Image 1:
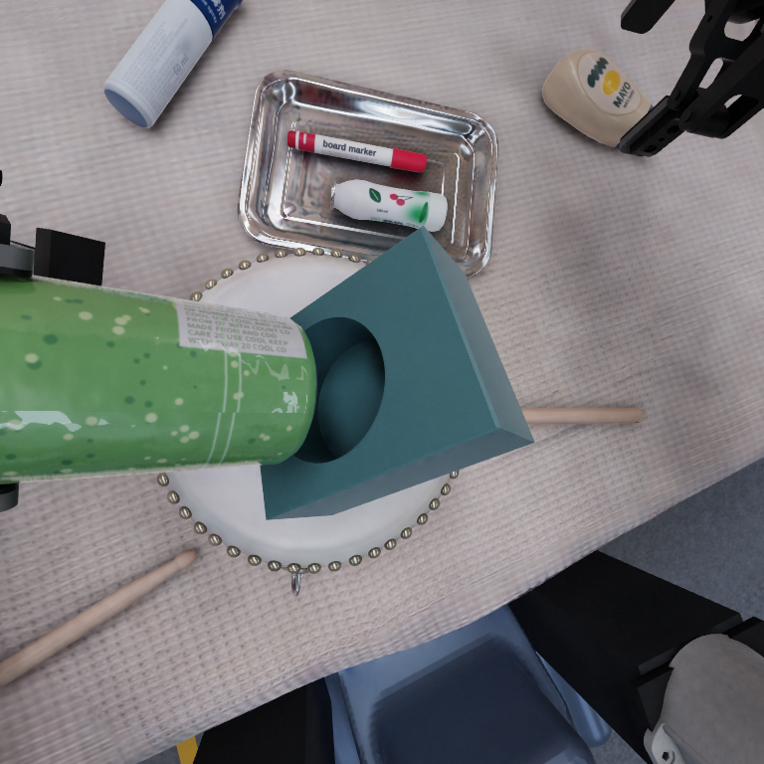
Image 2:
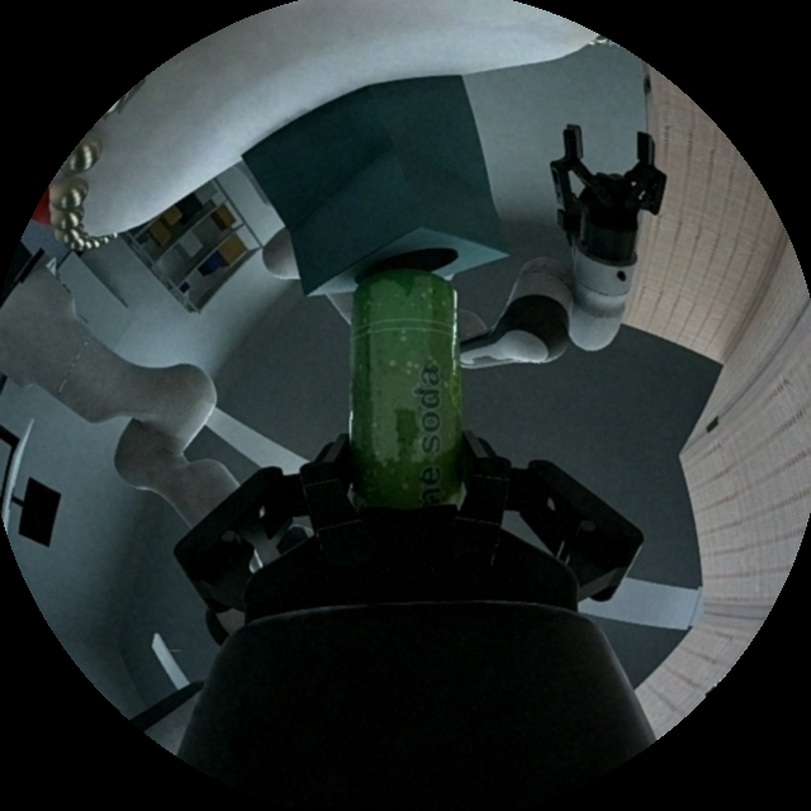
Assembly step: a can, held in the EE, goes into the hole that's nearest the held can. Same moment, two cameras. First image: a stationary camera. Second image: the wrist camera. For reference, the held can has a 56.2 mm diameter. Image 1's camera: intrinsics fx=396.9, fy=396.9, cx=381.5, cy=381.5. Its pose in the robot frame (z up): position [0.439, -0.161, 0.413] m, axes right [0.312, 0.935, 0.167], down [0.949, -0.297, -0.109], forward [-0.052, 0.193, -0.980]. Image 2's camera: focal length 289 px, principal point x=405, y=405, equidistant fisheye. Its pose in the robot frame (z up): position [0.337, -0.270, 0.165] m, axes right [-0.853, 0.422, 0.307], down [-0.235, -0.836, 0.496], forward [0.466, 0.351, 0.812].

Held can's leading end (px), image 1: x=290, y=389
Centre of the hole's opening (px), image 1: x=322, y=387
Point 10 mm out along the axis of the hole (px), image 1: x=305, y=382
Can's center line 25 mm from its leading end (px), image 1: x=223, y=386
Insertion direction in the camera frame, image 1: [0.55, 0.22, 0.80]
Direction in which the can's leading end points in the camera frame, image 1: [0.80, 0.05, 0.59]
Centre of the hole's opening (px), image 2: x=407, y=268
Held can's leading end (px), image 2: x=404, y=289
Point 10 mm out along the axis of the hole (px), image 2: x=411, y=284
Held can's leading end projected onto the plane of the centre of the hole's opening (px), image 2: x=398, y=268
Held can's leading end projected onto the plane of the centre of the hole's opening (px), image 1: x=312, y=396
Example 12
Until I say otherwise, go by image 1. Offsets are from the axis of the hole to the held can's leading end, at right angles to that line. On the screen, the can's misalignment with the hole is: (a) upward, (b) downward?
(b) downward
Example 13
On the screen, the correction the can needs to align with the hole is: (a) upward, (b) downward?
(a) upward
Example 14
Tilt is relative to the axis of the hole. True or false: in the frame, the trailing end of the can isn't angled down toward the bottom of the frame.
False
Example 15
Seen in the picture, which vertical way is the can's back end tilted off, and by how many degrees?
Down, 13°
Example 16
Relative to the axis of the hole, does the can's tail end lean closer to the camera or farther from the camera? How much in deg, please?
17° farther
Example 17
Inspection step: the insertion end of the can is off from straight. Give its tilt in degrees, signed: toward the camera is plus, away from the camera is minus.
17°
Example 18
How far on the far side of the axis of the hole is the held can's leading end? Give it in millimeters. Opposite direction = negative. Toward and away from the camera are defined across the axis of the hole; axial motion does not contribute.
4.3
